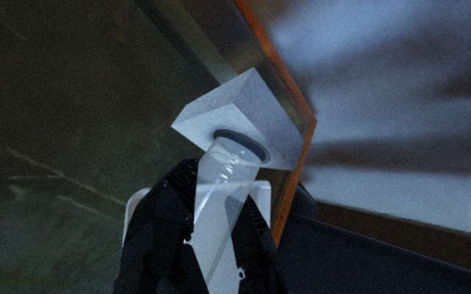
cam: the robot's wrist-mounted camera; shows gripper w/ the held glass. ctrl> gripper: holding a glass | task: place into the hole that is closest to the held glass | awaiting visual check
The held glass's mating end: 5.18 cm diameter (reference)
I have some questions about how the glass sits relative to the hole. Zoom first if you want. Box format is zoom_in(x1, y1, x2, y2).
zoom_in(120, 54, 360, 294)
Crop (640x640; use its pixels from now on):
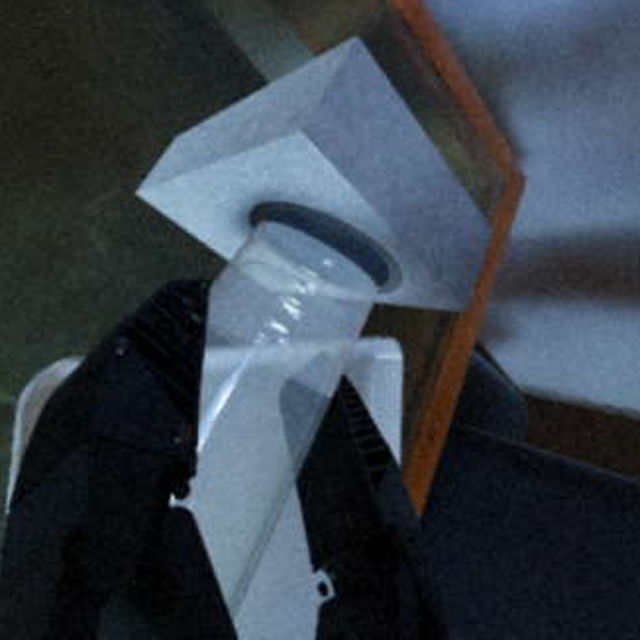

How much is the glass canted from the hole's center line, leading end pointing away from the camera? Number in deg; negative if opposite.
-9

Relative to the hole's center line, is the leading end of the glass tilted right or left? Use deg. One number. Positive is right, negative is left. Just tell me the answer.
4

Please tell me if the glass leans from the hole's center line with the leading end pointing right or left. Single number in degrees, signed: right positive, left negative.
4

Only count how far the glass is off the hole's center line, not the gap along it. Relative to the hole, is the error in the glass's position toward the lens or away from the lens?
Toward the lens

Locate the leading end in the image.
(318, 257)

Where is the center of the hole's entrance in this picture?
(322, 252)

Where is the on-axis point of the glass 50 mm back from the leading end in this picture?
(244, 383)

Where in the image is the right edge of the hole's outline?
(385, 283)

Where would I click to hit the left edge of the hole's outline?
(260, 222)

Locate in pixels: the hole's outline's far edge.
(312, 273)

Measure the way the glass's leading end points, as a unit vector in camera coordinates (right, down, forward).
[0.50, -0.84, 0.22]

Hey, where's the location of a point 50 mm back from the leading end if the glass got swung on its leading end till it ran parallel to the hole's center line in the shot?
(253, 389)

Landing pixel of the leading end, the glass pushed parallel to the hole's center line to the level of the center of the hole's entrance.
(325, 243)
